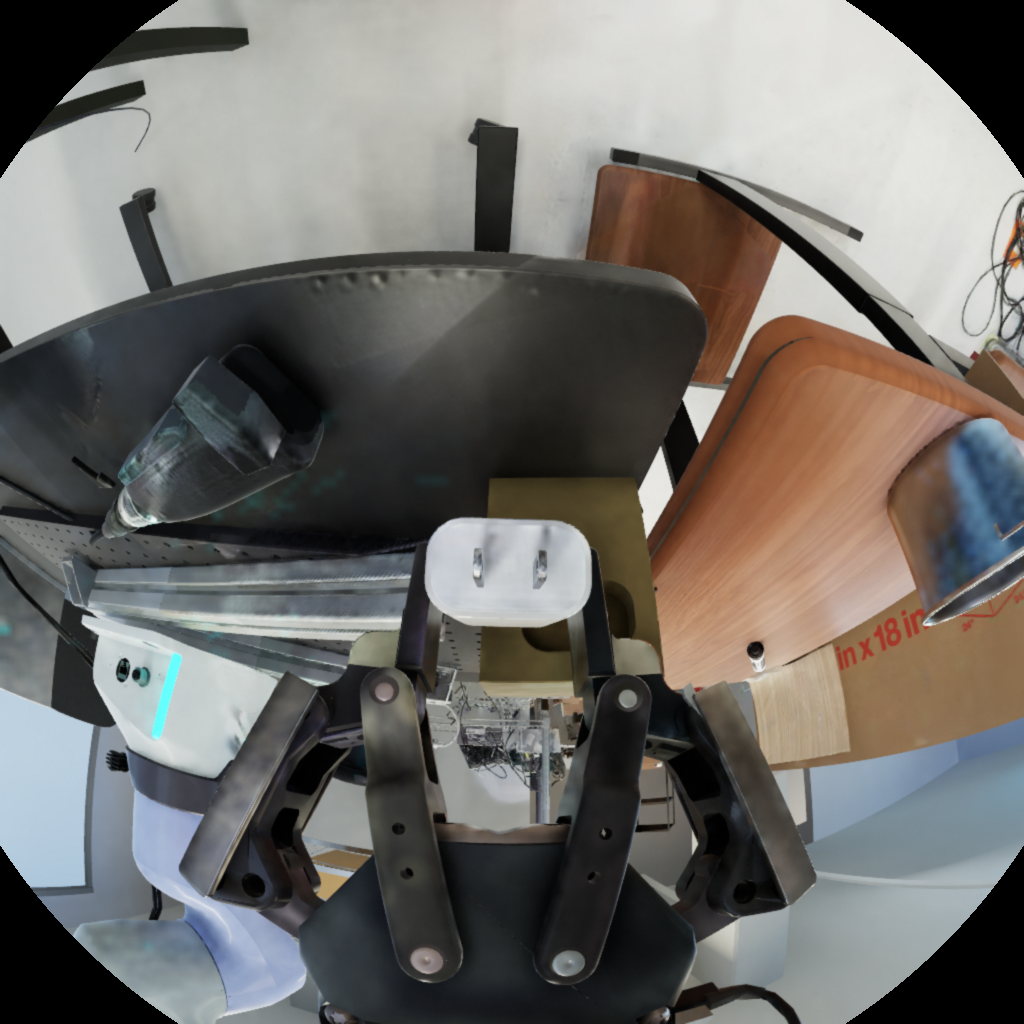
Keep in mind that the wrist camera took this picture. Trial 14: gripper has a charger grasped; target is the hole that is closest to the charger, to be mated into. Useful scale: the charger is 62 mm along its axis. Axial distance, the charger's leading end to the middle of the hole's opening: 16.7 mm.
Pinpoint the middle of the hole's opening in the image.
(578, 615)
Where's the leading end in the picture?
(505, 591)
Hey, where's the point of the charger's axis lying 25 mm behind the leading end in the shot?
(507, 581)
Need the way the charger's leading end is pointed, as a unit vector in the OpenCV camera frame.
[-0.03, 0.30, 0.95]
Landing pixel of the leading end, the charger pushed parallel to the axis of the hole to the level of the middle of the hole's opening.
(508, 609)
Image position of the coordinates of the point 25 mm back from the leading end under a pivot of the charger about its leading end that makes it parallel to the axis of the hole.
(501, 557)
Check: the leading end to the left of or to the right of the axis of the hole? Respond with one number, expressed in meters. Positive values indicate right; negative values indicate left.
-0.026
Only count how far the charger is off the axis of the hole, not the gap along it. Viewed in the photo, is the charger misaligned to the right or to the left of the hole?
Left
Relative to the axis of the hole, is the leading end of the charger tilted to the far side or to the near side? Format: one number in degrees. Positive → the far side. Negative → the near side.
16
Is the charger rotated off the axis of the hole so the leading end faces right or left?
Left
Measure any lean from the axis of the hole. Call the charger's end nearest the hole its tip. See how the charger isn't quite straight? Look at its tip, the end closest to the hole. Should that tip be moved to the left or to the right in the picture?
Right
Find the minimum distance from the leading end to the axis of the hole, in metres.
0.026
